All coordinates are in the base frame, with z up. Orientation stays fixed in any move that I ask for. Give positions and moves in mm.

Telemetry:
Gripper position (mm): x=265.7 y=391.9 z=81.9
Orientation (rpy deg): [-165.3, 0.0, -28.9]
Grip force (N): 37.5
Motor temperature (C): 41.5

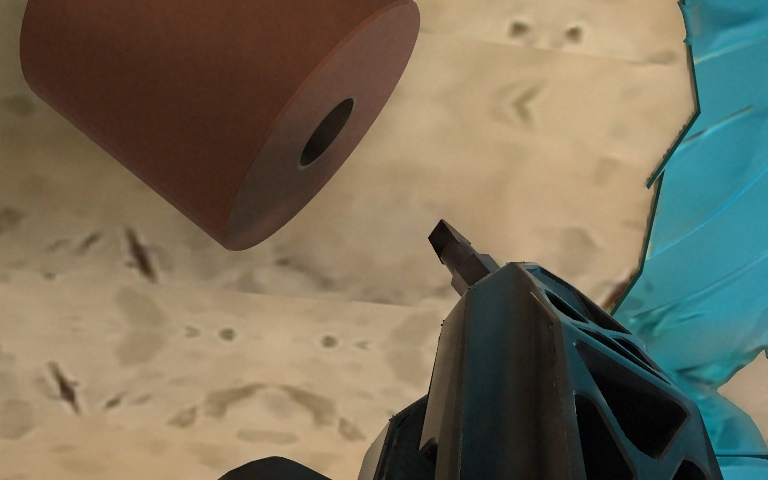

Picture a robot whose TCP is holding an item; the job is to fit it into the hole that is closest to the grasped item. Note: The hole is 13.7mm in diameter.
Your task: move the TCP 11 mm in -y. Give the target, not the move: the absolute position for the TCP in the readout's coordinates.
x=265.7 y=380.9 z=81.9
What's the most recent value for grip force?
37.5 N
